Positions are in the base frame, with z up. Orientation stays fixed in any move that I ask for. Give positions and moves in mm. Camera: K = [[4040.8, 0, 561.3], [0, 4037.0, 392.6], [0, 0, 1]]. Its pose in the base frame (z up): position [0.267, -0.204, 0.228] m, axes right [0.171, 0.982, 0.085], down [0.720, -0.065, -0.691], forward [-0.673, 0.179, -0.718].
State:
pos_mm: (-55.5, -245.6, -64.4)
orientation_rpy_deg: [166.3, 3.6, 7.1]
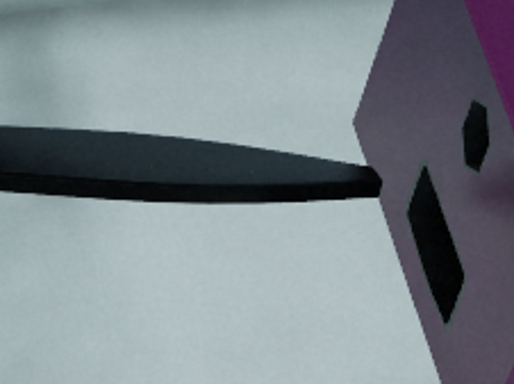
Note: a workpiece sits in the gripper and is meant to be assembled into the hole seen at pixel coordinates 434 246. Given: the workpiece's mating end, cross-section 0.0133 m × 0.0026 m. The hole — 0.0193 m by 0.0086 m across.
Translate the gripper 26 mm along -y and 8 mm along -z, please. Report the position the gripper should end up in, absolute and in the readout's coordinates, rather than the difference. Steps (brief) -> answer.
Now at (-55.5, -245.6, -64.4)
Move by (0.0, -26.0, -8.0)
x: -55.5 + 0.0 = -55.5
y: -245.6 - 26.0 = -271.6
z: -64.4 - 8.0 = -72.4
Answer: (-55.5, -271.6, -72.4)
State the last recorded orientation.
[166.3, 3.6, 7.1]
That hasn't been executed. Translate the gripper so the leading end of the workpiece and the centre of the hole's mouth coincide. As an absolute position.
(-50.2, -239.4, -69.9)
